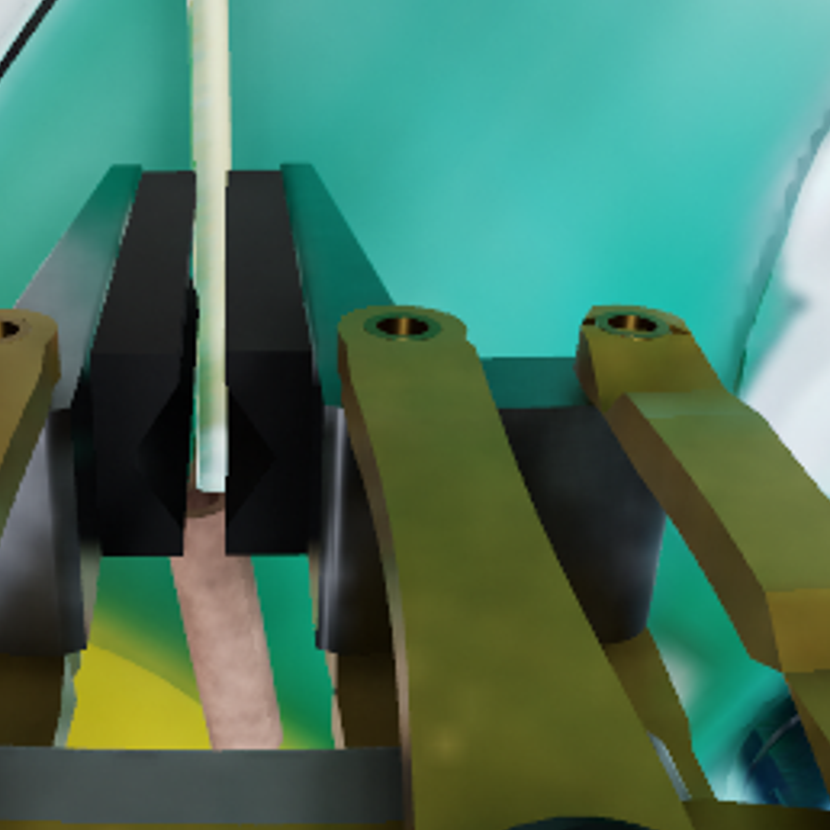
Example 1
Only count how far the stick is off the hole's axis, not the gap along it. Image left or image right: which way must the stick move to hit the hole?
Image left
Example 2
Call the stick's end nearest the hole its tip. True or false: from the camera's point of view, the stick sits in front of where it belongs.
False
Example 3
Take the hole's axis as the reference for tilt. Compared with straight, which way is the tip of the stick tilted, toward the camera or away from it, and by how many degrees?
Toward the camera, 6°
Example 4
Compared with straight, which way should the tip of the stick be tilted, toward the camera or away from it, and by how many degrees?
Away from the camera, 6°
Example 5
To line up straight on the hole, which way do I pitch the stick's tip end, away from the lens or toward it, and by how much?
Away from the lens, 6°
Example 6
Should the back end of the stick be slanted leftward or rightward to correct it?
It should be slanted leftward.
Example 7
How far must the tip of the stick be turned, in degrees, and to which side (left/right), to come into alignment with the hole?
9 degrees, right
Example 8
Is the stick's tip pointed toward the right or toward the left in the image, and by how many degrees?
Toward the left, 9°
